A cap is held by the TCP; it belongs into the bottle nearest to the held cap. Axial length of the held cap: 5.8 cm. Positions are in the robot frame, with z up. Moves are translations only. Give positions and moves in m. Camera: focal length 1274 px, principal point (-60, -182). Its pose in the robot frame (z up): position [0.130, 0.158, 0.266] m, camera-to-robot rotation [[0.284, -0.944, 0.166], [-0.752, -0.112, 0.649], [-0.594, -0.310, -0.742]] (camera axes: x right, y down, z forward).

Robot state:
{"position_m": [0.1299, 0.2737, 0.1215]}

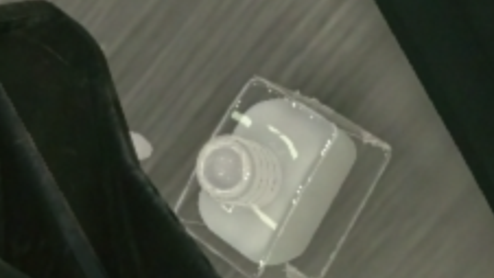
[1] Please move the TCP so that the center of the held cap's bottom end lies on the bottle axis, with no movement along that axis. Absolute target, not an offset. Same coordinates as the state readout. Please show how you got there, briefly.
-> Now at [0.1299, 0.2737, 0.1215]
Move by [0.0003, -0.0021, 0.0000]
x: 0.1299 + 0.0003 = 0.1302
y: 0.2737 - 0.0021 = 0.2716
z: 0.1215 + 0.0000 = 0.1215
Final answer: [0.1302, 0.2716, 0.1215]
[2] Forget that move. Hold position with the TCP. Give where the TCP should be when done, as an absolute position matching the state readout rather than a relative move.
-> [0.1299, 0.2737, 0.1215]
